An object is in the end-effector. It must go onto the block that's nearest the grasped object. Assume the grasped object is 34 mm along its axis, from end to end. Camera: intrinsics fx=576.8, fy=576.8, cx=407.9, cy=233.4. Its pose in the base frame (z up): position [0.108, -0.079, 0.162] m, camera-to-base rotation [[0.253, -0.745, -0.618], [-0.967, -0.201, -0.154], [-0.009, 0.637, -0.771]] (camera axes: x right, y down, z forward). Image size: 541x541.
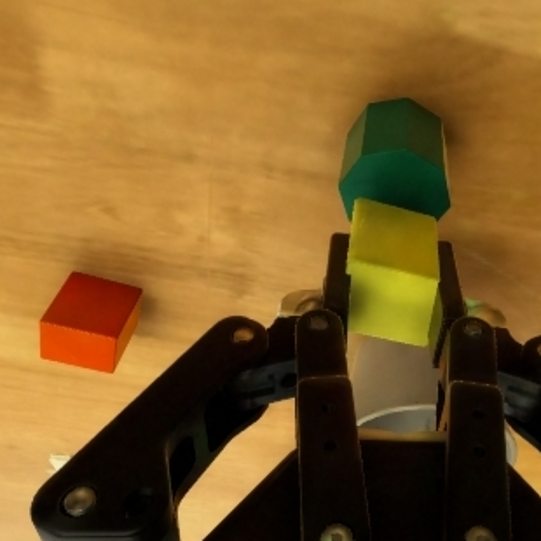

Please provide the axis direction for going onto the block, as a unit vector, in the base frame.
[0.00, 0.00, -1.00]

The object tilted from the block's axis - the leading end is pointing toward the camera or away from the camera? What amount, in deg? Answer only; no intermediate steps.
4 degrees away

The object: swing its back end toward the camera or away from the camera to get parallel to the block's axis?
Away

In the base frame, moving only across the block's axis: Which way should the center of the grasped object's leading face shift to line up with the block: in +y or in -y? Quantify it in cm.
0.2 cm +y

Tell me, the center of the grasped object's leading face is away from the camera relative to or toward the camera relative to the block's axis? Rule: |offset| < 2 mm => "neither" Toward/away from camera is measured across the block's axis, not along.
Away

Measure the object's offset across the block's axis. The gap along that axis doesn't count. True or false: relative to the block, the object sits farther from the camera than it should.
True

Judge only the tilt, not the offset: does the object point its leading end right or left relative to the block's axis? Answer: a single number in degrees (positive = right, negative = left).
-1

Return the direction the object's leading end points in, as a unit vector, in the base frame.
[-0.07, 0.00, -1.00]
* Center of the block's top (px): (395, 197)
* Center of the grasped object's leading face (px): (392, 239)
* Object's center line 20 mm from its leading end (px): (391, 276)
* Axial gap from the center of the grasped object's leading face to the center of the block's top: 0.9 cm
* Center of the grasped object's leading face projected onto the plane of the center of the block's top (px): (393, 223)
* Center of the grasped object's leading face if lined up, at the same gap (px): (394, 213)
